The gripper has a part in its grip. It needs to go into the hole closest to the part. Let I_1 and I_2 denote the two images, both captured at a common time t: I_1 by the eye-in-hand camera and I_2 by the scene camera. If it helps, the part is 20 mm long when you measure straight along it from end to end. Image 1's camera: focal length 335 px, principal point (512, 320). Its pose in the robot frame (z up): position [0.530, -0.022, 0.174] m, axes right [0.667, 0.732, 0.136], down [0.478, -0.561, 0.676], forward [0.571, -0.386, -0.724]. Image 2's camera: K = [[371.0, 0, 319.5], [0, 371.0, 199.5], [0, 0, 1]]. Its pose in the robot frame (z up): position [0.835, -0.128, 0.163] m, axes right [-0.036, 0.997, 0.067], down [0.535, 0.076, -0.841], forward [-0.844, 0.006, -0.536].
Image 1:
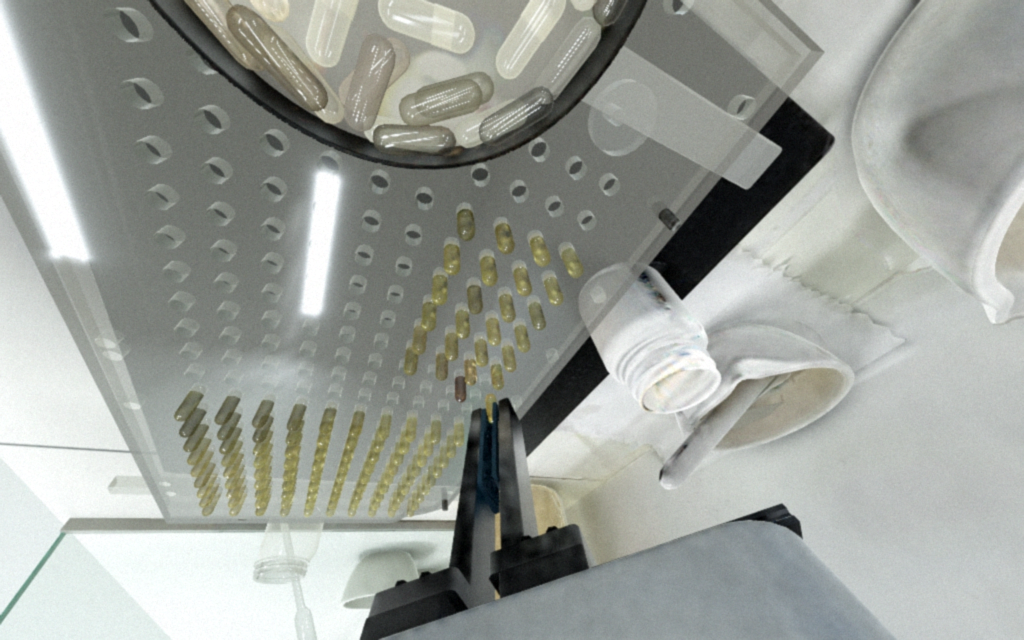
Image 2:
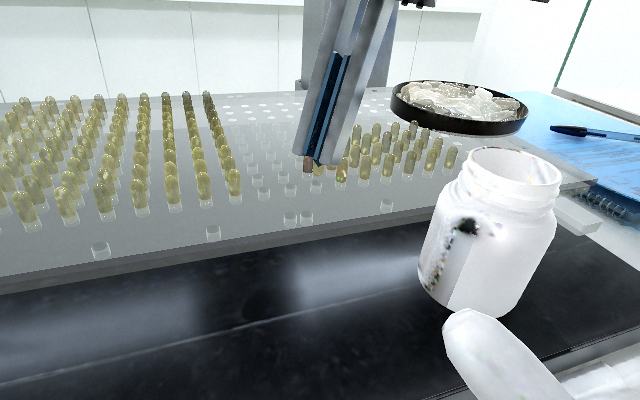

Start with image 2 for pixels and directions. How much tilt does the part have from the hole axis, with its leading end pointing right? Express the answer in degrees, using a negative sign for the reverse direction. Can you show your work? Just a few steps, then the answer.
Leading end at (316, 175)
10 mm back along its center line: (320, 159)
If it were straight, that would be at (317, 159)
The difference has a component of 2.2 px right
At about 1.83 px/mm, that's 2.2 / 1.83 = 1.2 mm
Its rear end leans asin(1.2 / 10) = 7° that way, so its leading end points left
=> -7
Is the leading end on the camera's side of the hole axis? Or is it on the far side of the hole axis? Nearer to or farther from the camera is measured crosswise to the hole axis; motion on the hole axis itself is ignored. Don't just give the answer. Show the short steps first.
Image 2: leading end at (316, 175), hole at (316, 183)
Image 1: leading end at (490, 395), hole at (485, 383)
Let g be the gap along the axis, d the offset away from image 2's camera, and s the offset to the right in image 2
s ≈ -0.1 mm
In image 2 it looks 4.0 mm out along the axis: 0.87 g + 0.5 d = 4.0
In image 1 it looks 6.5 mm out along the axis: 0.8 g - 0.44 d - 0.4 s = 6.5
Solving: g = 6.4 mm, d = -3.1 mm
=> camera's side
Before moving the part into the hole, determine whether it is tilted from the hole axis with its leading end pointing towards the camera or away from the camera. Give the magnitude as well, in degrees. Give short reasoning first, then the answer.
If it were straight, the part would be seen about 61° from end-on
It's seen about 67° from end-on
Its rear end leans 67 - 61 = 6° away from the camera, so its leading end points towards the camera
=> towards, 6 deg
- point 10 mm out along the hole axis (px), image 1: (486, 398)
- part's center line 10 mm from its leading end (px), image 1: (491, 408)
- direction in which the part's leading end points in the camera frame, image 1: [-0.15, -0.55, 0.82]
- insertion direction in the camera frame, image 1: [-0.14, -0.68, 0.72]
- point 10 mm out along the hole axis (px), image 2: (317, 167)
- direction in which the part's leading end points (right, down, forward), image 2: [-0.19, 0.88, 0.44]
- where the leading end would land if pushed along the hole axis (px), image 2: (316, 185)
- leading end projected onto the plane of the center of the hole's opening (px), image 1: (489, 385)
